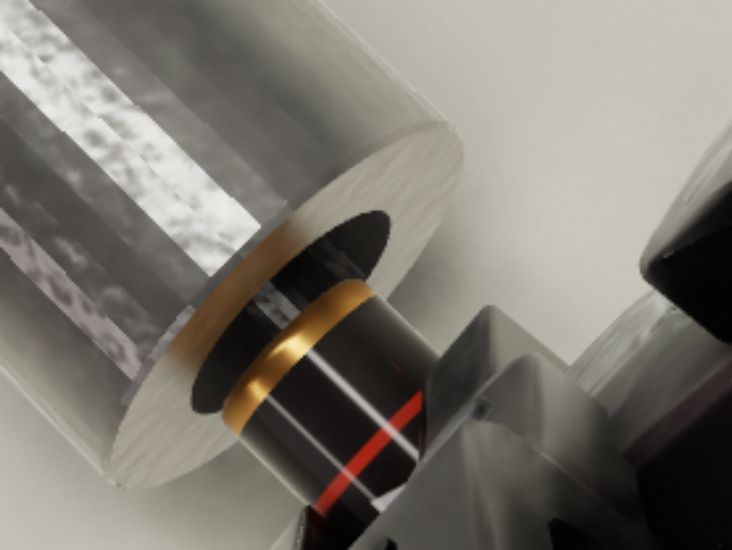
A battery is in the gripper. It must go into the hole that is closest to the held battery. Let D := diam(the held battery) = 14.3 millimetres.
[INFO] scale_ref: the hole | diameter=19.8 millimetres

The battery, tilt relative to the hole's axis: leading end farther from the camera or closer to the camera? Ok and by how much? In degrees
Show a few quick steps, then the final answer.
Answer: Leading end at (285, 344)
10 mm back along its center line: (388, 443)
If it were straight, that would be at (385, 442)
The difference has a component of 3.9 px farther from the camera
At about 3.01 px/mm, that's 3.9 / 3.01 = 1.3 mm
Its rear end leans asin(1.3 / 10) = 7° that way, so its leading end points closer to the camera
Final answer: closer, 7°
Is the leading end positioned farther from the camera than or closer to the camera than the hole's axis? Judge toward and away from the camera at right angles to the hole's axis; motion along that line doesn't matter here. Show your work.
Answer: Leading end at (285, 344), hole at (292, 314)
Gap along the axis ≈ 1.7 mm
Pushed straight in, it lands at (268, 327)
Its miss has a component of 7.7 px closer to the camera
Scale that way ≈ 3.89 px/mm
Offset = 7.7 / 3.89 = 2.0 mm
Final answer: closer
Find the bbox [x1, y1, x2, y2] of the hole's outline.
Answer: [190, 210, 390, 414]
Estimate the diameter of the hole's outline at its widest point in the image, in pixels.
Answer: 276 px
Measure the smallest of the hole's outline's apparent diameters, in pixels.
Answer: 76 px
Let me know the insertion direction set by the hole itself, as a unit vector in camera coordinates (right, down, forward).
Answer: [-0.69, -0.68, 0.22]
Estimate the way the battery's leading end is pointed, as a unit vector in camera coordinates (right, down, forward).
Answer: [-0.71, -0.69, 0.10]
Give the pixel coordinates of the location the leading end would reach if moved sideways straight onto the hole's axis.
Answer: (309, 330)
